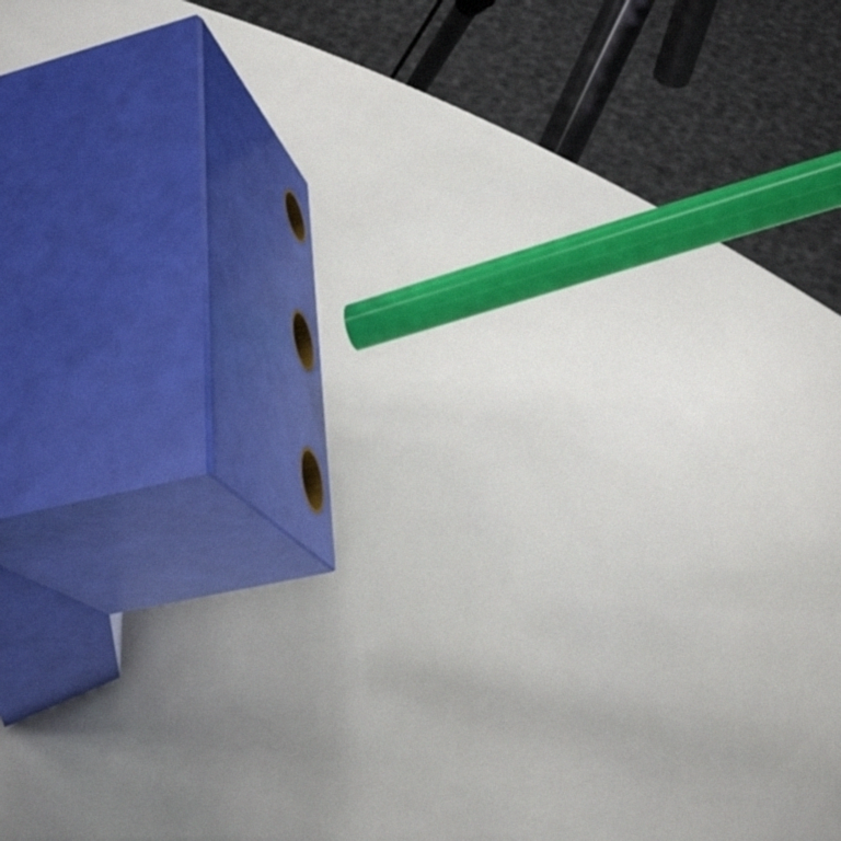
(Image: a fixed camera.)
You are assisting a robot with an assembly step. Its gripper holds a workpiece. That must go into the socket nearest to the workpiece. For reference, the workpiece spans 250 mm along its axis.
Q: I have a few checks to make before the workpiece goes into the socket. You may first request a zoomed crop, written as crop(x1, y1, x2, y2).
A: crop(240, 200, 550, 510)
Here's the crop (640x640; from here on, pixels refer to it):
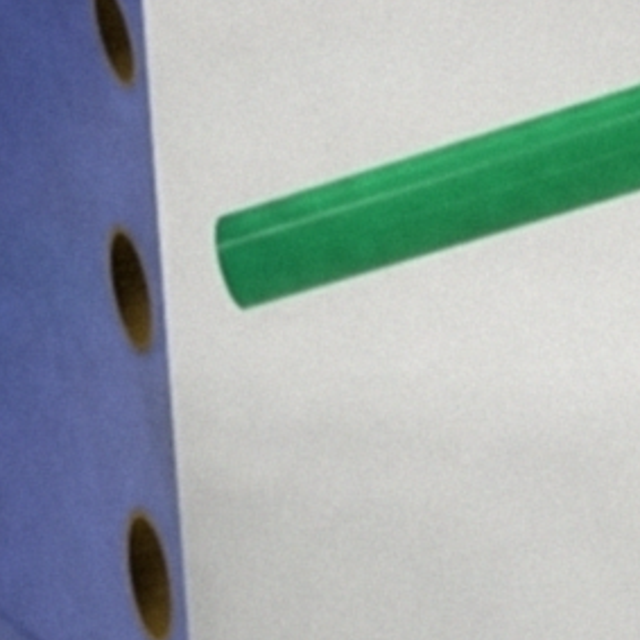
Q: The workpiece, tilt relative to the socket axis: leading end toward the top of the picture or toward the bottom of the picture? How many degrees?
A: Down, 3°
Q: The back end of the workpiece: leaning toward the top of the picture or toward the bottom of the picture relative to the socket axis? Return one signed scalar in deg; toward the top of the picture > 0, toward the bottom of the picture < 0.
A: 3
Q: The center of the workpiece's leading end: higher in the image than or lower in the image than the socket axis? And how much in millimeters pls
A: 0 mm
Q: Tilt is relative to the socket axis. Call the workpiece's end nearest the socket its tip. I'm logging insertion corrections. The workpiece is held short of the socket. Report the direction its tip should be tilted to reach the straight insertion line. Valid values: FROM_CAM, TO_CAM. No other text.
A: TO_CAM
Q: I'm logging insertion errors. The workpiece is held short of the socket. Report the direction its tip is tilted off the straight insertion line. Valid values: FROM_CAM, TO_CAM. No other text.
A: FROM_CAM
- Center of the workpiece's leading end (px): (234, 262)
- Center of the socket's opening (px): (131, 289)
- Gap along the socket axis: 9 mm
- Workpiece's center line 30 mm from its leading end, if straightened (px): (576, 181)
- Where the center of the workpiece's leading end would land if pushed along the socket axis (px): (130, 287)
